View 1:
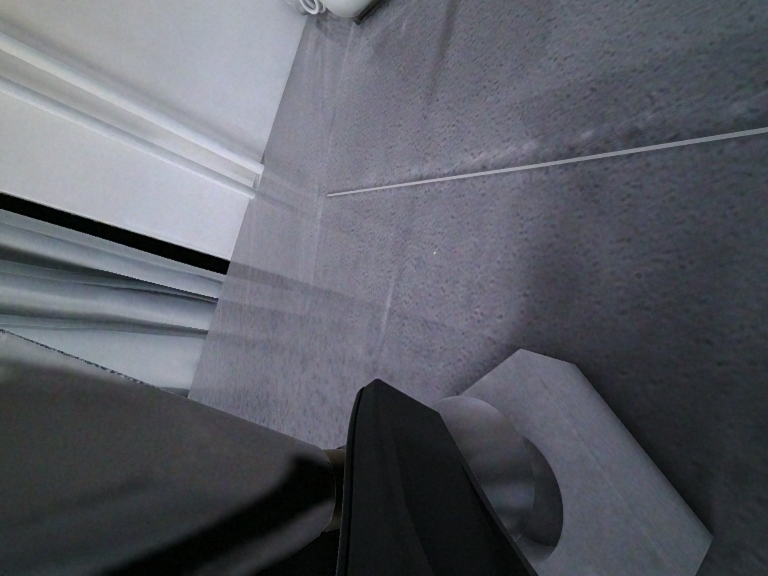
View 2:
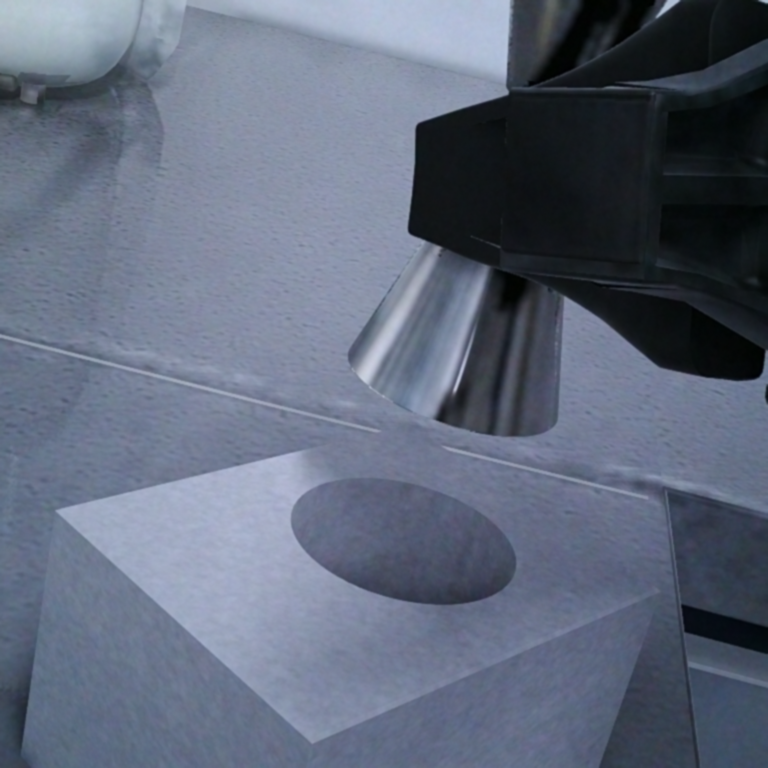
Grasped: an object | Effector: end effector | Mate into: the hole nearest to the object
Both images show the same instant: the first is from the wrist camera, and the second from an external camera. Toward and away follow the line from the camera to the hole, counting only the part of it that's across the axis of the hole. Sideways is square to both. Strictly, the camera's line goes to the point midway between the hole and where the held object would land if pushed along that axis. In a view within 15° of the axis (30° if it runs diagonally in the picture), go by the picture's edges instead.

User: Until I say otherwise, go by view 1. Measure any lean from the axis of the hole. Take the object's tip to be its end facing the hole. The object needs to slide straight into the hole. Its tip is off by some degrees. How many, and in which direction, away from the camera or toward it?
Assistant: 5 degrees, away from the camera.
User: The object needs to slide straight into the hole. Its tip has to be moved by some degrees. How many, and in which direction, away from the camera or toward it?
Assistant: 5 degrees, toward the camera.
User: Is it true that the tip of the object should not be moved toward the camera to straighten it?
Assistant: No
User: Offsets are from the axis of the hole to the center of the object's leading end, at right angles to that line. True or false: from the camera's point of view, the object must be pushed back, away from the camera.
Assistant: True
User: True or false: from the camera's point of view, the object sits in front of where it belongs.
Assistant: True
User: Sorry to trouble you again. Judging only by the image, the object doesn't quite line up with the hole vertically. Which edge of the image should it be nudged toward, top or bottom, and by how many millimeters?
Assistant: Bottom, 7.6 mm
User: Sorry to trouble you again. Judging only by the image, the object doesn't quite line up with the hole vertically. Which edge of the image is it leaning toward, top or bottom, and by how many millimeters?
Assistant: Top, 7.6 mm
